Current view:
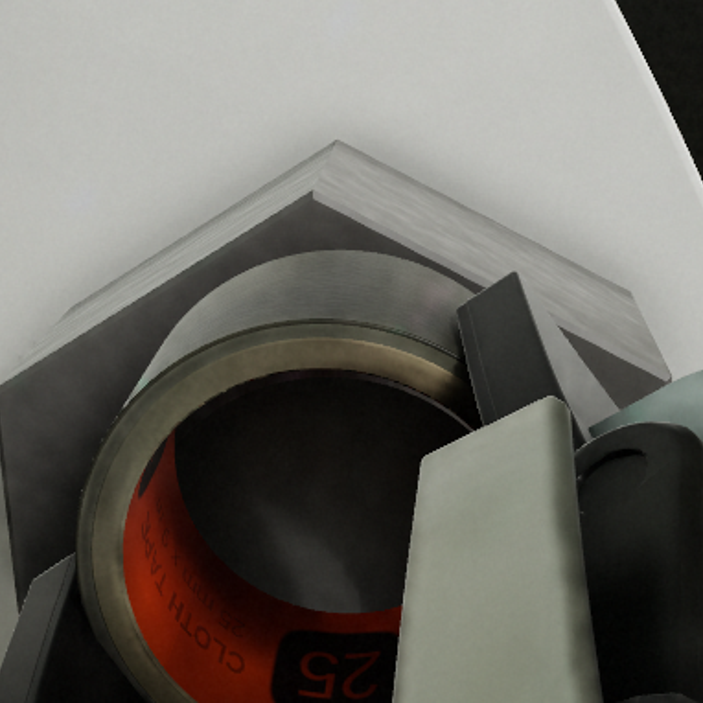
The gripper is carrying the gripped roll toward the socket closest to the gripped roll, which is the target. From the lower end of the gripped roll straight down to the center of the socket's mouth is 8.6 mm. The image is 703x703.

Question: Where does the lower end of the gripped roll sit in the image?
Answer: (343,456)
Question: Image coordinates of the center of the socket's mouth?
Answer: (333,565)
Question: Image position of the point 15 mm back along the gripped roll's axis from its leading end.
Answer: (334,514)
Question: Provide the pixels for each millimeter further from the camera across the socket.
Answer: 7.8
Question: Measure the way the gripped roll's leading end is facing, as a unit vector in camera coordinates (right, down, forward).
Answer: [0.07, -0.24, 0.97]
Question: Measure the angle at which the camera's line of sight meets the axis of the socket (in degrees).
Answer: 27
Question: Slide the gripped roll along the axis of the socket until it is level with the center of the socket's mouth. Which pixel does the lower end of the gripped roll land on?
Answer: (349,426)
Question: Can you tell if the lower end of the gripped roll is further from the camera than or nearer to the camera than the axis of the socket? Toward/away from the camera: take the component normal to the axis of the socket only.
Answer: Nearer
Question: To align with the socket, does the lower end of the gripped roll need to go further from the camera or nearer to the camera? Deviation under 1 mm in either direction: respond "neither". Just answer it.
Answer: Further
